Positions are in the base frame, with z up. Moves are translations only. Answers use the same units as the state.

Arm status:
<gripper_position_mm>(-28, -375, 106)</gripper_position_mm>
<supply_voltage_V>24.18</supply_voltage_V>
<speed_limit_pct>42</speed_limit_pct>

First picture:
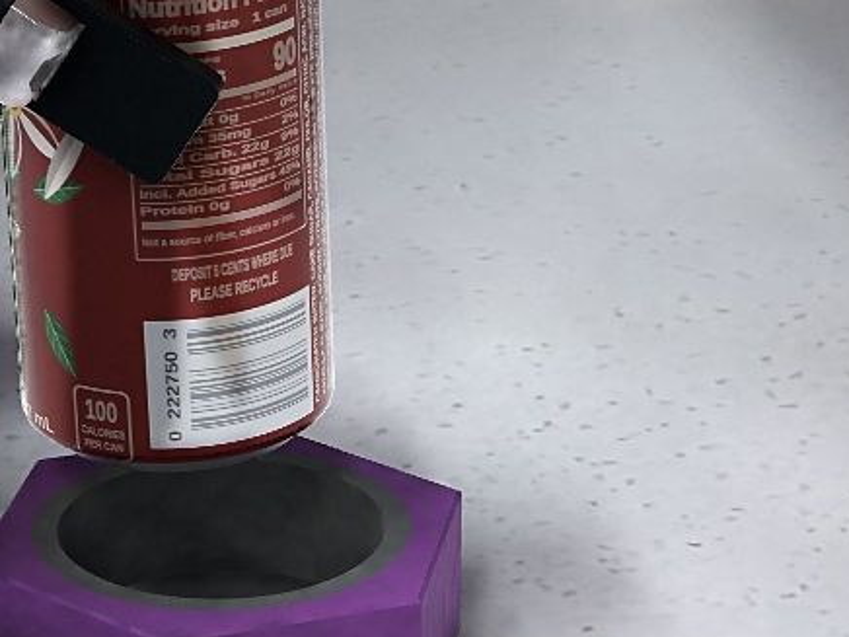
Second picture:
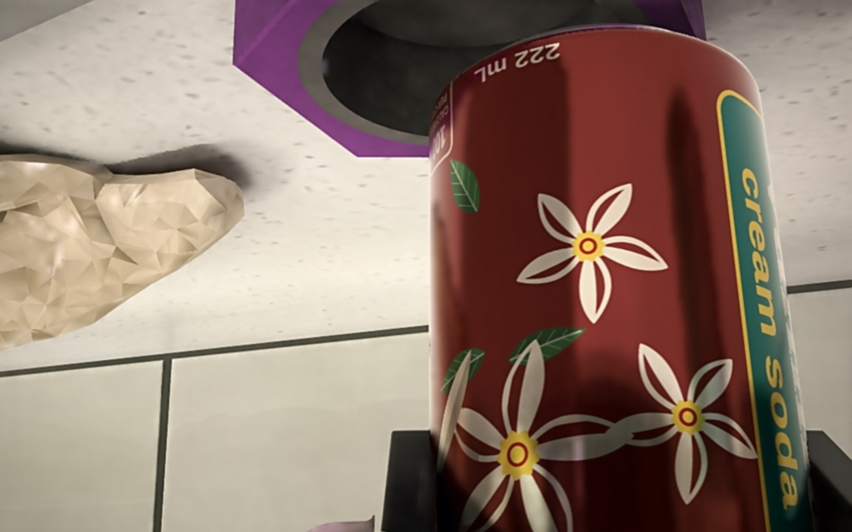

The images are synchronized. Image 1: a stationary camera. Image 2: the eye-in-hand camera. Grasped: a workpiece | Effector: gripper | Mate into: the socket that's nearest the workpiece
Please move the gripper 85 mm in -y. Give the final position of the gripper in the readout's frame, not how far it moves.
(-28, -460, 106)
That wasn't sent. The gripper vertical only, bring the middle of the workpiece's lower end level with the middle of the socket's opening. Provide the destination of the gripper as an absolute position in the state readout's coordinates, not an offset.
(-28, -375, 94)
